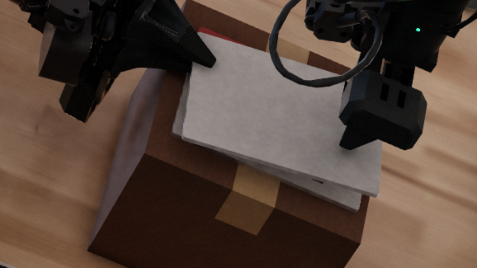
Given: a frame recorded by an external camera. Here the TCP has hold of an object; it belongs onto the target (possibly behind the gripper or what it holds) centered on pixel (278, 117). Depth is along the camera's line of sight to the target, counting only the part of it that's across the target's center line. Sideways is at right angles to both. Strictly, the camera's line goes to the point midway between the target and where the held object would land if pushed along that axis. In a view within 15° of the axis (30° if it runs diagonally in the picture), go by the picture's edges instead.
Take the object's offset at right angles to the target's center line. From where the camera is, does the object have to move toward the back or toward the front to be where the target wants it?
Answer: back

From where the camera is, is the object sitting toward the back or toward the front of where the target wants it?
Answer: front

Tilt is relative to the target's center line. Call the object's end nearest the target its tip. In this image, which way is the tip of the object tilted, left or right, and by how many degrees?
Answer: Right, 5 degrees

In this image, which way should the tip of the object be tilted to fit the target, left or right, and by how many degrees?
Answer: Left, 5 degrees

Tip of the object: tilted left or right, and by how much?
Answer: Right by 5°

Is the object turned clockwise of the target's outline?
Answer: No.

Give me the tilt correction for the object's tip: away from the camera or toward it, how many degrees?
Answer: Away from the camera, 2°

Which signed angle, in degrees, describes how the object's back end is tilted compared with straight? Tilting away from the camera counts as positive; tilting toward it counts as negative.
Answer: +2°
